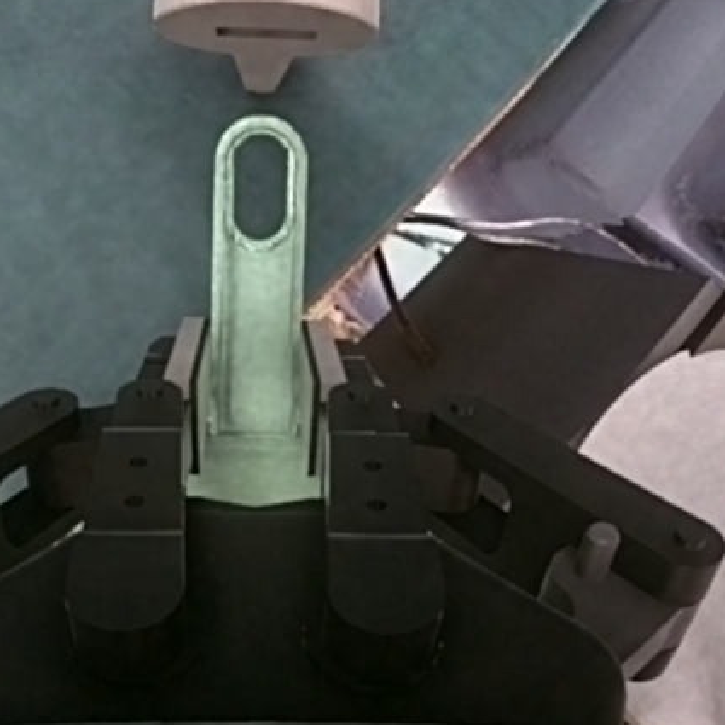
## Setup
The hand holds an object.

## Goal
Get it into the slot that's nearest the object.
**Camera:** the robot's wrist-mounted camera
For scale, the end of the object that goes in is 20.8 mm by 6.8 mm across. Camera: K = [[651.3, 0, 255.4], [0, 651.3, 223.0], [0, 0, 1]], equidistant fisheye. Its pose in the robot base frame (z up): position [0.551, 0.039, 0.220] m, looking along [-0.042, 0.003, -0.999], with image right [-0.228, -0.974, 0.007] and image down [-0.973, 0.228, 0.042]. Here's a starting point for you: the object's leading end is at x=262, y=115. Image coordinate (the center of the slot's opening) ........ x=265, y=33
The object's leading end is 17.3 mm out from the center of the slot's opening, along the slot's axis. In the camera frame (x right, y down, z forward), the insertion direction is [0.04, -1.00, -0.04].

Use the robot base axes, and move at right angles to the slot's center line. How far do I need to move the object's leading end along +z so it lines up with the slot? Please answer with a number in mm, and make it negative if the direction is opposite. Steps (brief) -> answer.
Move right ≈ -0.1 mm, along [-0.27, -0.96, 0.01]
Move to the far side ≈ -6.0 mm, along [0.00, -0.01, -1.00]
z: -0.1 × 0.01 + -6.0 × -1.0 = 6.0 mm
Answer: +6.0

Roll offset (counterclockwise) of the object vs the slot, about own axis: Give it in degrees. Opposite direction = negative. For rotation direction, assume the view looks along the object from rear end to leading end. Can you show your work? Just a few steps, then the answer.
Across its leading end, its midline runs from x=238, y=114 to x=286, y=116
Matched to the slot, that would run from x=238, y=114 to x=286, y=116
So it's rolled about 0°
Answer: 0

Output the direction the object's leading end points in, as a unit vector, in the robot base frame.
[0.95, -0.25, 0.18]

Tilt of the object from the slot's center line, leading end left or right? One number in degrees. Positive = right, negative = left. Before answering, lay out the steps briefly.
Leading end at x=262, y=115
50 mm back along its center line: x=255, y=327
If it were straight, that would be at x=252, y=338
The difference has a component of 2.4 px right
At about 4.31 px/mm, that's 2.4 / 4.31 = 0.6 mm
Its rear end leans asin(0.6 / 50) = 1° that way, so its leading end points left
Answer: -1

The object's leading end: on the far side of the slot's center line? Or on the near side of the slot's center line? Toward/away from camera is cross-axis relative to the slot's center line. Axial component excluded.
Far side

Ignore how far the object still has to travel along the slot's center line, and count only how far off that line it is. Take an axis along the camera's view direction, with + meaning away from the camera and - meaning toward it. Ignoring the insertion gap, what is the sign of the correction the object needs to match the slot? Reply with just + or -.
-

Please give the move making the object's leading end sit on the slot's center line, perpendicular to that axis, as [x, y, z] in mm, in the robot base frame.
[0.0, 0.2, 6.0]

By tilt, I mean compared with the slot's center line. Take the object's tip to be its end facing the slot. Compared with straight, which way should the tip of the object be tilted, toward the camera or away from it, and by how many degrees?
Away from the camera, 10°

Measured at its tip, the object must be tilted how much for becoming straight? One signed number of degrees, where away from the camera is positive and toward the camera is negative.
+10°
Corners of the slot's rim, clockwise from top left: x=213, y=26, x=318, y=31, x=314, y=40, x=215, y=35
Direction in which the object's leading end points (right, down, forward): [0.03, -0.98, -0.22]
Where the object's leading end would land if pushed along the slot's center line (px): x=265, y=39
